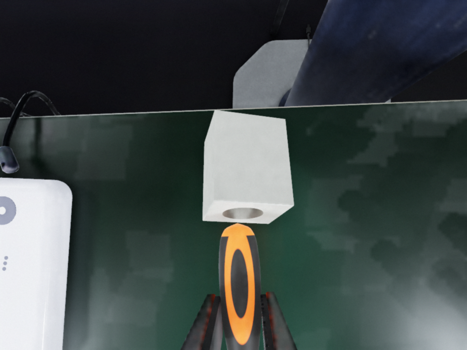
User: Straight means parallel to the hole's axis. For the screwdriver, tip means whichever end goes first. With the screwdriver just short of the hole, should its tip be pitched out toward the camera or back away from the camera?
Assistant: Back away from the camera

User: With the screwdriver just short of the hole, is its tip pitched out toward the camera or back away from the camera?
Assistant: Out toward the camera

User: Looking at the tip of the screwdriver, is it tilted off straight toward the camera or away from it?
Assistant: Toward

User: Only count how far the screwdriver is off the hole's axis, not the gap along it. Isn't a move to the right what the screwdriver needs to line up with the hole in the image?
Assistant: Yes

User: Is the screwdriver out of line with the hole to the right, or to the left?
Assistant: left

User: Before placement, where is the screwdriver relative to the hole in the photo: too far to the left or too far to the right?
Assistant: It's too far to the left.
